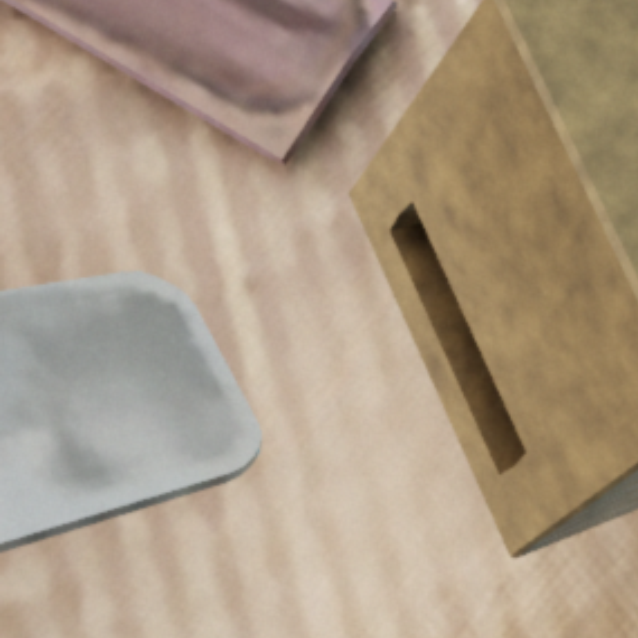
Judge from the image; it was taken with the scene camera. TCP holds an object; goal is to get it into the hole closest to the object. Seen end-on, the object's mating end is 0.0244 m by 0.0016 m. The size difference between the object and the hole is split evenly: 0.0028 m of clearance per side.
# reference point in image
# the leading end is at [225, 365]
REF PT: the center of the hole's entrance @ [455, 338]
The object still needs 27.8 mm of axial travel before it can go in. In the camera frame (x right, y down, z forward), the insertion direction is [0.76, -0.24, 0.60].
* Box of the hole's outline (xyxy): [388, 198, 527, 477]
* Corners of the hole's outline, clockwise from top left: [411, 198], [527, 455], [500, 477], [388, 228]
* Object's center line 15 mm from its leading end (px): [62, 403]
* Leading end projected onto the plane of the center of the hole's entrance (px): [485, 292]
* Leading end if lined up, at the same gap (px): [204, 413]
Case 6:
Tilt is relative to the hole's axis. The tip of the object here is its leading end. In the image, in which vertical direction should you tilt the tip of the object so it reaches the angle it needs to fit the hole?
Up
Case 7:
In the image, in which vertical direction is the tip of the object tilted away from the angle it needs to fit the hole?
Down
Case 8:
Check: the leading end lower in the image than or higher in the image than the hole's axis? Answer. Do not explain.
Higher
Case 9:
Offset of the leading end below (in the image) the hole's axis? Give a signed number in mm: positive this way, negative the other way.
-3.7
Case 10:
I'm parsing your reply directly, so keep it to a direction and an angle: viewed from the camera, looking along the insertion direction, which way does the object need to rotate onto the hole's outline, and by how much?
clockwise 13°
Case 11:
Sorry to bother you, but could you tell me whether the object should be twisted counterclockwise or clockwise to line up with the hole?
Clockwise
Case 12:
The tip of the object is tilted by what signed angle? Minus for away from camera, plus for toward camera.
-4°
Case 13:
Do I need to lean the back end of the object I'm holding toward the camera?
No.
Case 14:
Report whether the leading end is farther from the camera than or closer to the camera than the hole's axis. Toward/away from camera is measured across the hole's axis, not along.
Closer
